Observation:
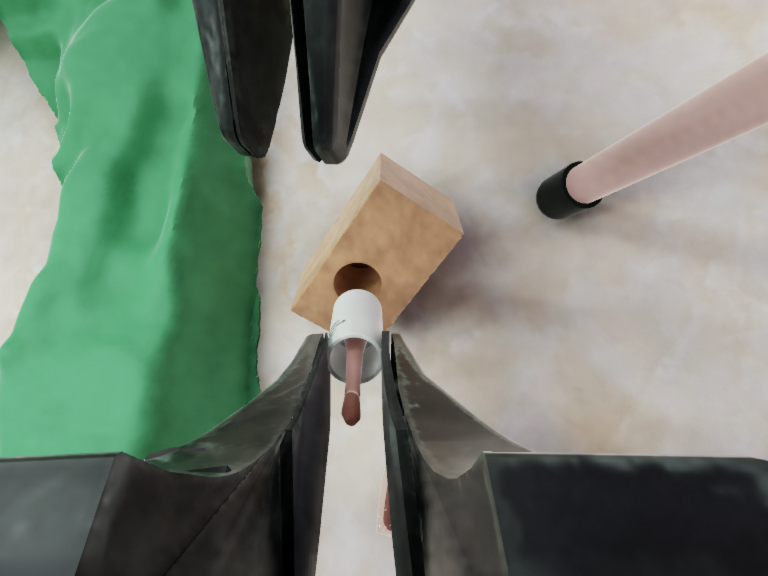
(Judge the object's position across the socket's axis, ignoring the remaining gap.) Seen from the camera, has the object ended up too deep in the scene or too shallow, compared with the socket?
Too shallow
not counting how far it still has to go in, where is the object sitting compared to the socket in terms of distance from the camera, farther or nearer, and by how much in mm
nearer, 4 mm
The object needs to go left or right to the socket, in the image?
Left
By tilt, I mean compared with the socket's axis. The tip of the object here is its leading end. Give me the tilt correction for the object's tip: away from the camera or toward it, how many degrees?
Toward the camera, 7°
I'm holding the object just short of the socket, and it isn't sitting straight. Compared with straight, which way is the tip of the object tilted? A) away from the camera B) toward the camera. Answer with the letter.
A
